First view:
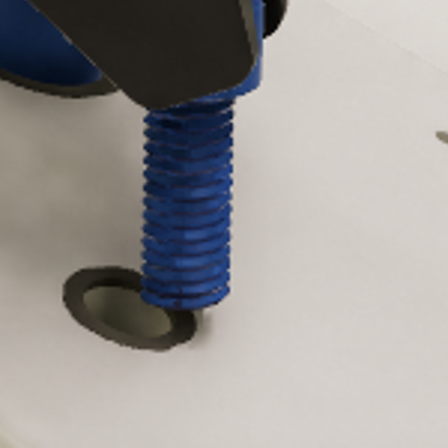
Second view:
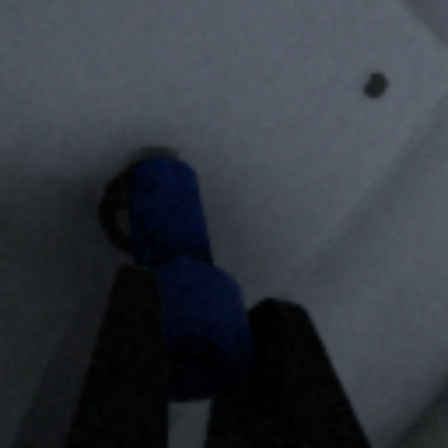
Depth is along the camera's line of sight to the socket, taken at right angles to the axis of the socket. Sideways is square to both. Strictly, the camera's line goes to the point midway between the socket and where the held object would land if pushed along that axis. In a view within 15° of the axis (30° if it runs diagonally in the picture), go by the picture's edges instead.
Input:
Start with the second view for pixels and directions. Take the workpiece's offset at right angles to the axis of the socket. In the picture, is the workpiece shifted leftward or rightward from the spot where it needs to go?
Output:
It's shifted rightward.
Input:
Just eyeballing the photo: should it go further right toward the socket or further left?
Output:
It should go further left.
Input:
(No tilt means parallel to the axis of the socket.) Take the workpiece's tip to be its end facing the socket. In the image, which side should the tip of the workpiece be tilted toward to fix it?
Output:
Left
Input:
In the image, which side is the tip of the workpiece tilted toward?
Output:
Right
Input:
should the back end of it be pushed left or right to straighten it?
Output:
right
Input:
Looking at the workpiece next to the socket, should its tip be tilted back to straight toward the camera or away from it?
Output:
Its tip should be tilted back away from the camera.
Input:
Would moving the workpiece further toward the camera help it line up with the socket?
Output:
No
